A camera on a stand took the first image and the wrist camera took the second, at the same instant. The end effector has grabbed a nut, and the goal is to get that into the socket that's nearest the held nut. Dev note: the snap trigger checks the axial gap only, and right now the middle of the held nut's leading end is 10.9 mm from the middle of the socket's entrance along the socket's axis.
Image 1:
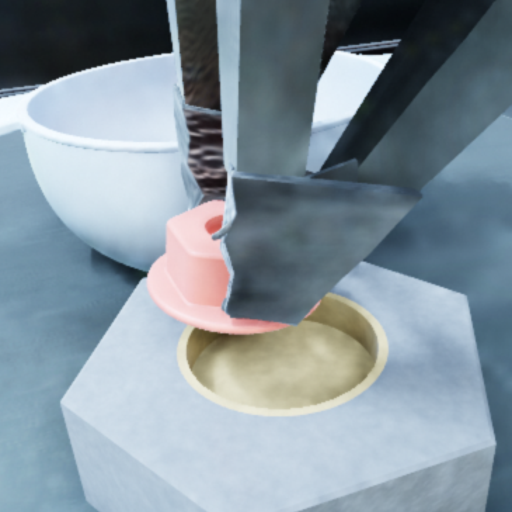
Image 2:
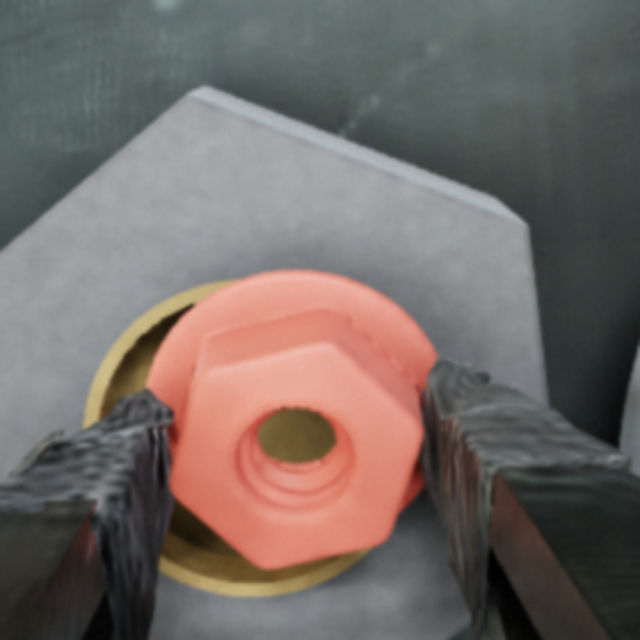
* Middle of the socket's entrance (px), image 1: (281, 341)
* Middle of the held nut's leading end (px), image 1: (235, 285)
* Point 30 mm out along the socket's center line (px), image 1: (274, 204)
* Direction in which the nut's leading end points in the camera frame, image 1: [-0.06, 0.89, 0.45]
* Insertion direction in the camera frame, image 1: [0.06, 0.88, 0.47]
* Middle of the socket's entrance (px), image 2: (250, 443)
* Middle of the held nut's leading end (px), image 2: (297, 411)
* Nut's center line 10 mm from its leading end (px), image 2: (295, 450)
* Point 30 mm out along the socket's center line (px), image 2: (237, 541)
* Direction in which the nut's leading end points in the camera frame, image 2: [-0.01, -0.36, 0.93]
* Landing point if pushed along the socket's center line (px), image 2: (297, 384)
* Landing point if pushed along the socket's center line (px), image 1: (239, 330)
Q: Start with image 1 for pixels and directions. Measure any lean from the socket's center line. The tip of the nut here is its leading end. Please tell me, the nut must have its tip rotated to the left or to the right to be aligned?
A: To the right.
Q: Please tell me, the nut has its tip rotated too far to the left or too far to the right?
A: Too far to the left.
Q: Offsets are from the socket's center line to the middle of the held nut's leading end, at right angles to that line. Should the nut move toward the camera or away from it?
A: toward
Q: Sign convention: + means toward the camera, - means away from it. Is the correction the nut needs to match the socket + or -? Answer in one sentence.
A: The correction is +.
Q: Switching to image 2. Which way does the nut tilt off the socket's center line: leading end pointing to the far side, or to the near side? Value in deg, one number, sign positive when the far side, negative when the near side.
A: -7
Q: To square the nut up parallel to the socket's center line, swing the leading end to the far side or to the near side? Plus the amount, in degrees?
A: Far side, 7°
